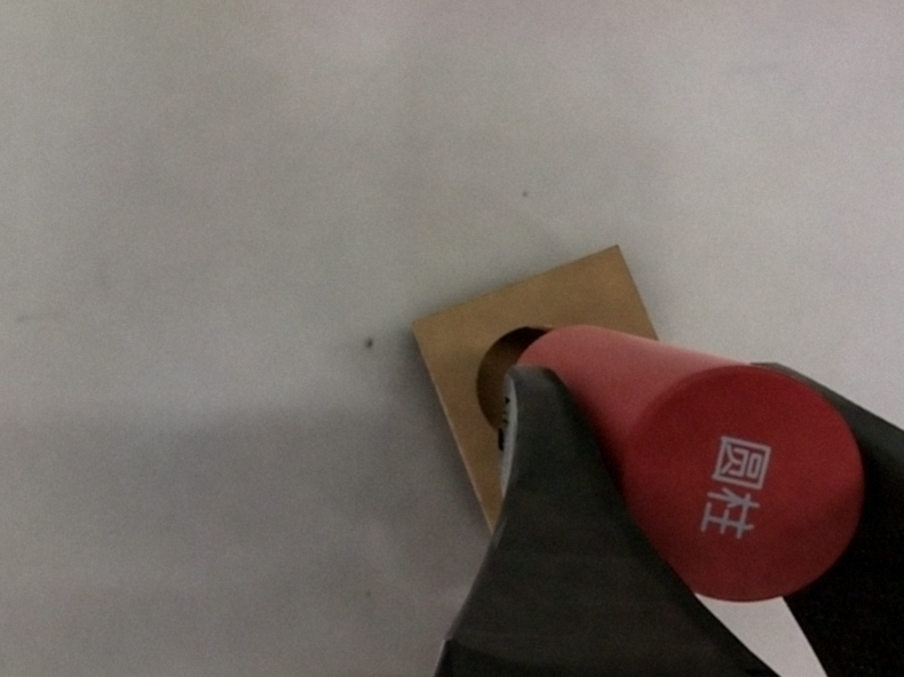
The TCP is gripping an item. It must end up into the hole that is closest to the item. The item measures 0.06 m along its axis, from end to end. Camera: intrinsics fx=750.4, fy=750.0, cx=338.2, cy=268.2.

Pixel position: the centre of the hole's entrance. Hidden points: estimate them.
(541, 387)
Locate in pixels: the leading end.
(581, 396)
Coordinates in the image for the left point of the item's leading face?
(507, 396)
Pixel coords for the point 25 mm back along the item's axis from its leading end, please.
(625, 424)
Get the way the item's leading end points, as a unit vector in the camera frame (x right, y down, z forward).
[0.03, -0.02, 1.00]
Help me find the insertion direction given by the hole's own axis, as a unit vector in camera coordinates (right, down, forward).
[0.09, 0.10, 0.99]
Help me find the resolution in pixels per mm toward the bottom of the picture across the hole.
4.3
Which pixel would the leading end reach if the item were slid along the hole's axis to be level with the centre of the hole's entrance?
(554, 388)
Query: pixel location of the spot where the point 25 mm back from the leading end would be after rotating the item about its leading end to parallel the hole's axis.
(615, 406)
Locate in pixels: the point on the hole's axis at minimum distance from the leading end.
(566, 395)
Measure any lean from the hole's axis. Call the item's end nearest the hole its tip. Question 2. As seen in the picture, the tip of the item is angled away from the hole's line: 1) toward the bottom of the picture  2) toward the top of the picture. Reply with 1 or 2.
2
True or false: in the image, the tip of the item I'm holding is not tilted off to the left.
False
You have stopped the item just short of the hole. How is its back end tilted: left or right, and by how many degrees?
Right, 4°
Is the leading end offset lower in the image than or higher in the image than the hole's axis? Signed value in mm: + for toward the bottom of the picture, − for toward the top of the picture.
0
